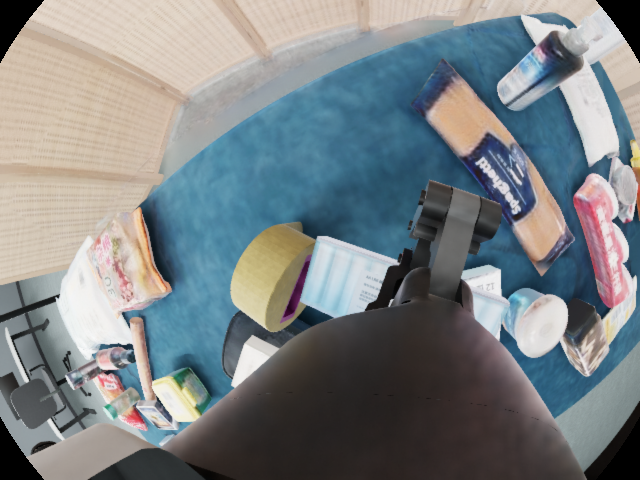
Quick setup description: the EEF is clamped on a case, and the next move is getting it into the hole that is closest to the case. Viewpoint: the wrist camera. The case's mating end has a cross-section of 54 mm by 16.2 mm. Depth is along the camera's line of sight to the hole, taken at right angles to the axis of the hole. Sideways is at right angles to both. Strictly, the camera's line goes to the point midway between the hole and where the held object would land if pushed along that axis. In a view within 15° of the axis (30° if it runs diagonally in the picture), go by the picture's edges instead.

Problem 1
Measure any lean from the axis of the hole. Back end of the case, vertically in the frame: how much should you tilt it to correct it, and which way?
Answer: 5.5°, down

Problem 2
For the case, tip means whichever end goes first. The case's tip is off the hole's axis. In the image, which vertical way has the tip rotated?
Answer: Down

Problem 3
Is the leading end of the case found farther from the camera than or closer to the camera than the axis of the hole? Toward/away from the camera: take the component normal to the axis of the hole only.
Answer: closer

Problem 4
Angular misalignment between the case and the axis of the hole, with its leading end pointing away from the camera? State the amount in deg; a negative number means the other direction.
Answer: 4.6

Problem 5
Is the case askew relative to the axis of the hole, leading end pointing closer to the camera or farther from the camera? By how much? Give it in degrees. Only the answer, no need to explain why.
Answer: farther, 4.6 degrees

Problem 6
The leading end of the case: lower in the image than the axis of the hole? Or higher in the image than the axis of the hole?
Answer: higher

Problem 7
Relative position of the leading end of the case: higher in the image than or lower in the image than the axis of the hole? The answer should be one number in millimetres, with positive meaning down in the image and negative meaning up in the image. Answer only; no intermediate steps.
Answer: -21
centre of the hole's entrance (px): (299, 289)
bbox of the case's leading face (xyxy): [298, 235, 325, 301]
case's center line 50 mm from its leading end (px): (370, 292)
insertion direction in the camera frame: [-0.83, -0.41, 0.37]
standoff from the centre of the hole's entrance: 13 mm
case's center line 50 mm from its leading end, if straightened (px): (368, 298)
